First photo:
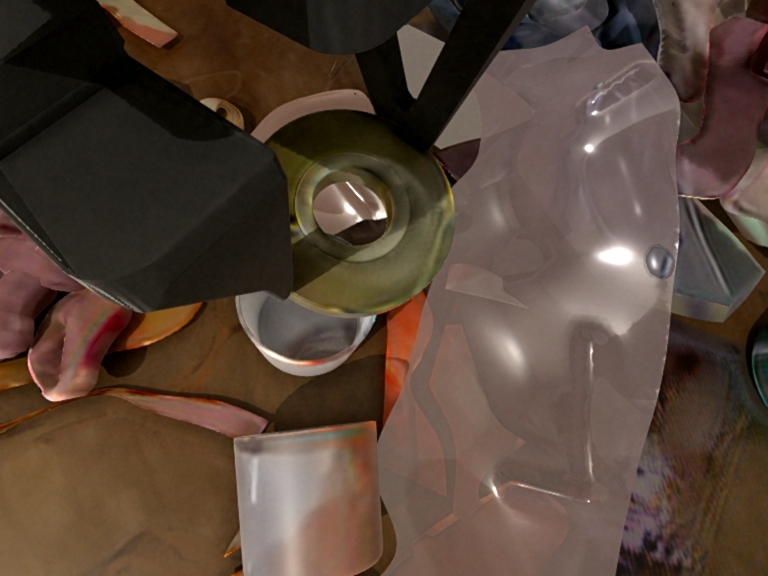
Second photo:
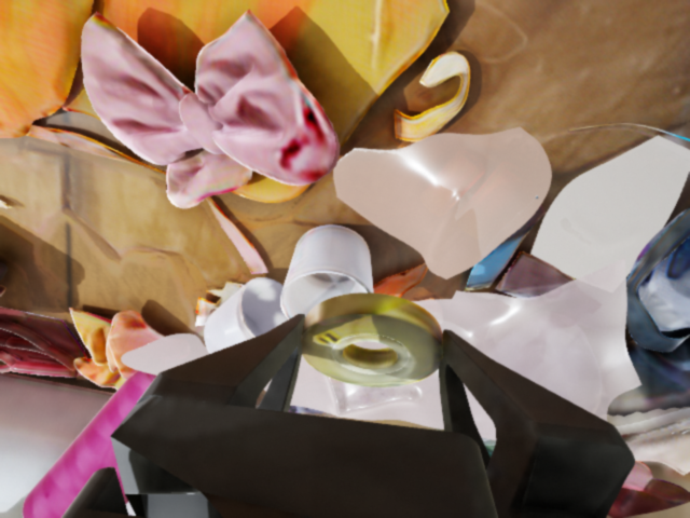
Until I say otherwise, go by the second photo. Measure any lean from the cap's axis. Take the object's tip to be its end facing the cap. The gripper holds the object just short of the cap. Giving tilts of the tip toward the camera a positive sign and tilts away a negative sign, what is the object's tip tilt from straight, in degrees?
+7°

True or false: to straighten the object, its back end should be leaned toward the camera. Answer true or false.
true

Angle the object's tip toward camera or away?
away

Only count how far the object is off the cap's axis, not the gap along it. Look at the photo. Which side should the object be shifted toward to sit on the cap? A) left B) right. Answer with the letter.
A

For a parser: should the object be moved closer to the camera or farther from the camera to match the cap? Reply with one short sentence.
It should be moved farther from the camera.

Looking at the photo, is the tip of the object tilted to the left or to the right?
To the right.

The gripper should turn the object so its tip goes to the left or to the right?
So the tip goes to the left.

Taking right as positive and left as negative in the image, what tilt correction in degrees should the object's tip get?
-4°
